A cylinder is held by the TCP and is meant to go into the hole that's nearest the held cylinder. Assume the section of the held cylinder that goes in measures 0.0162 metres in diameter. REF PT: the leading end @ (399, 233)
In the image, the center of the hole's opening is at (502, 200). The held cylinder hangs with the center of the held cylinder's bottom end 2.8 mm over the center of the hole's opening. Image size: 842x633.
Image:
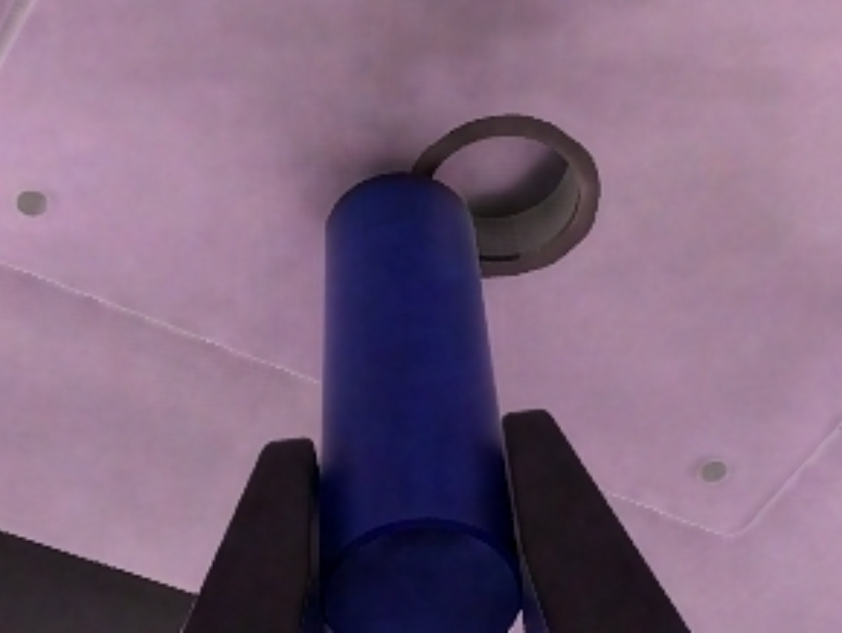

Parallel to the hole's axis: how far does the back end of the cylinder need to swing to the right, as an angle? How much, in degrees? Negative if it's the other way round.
0
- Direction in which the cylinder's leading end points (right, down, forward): [-0.06, -0.39, 0.92]
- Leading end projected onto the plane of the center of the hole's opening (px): (398, 217)
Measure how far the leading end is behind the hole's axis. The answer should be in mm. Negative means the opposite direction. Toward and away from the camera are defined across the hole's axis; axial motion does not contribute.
1
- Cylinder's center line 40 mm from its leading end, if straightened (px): (419, 533)
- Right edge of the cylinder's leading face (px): (473, 224)
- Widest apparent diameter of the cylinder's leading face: 149 px
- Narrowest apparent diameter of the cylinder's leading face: 125 px
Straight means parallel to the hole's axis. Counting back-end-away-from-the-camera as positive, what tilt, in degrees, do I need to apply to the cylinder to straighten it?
4 degrees
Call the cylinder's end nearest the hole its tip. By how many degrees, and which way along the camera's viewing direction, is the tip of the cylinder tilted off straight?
4° away from the camera
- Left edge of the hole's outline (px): (424, 209)
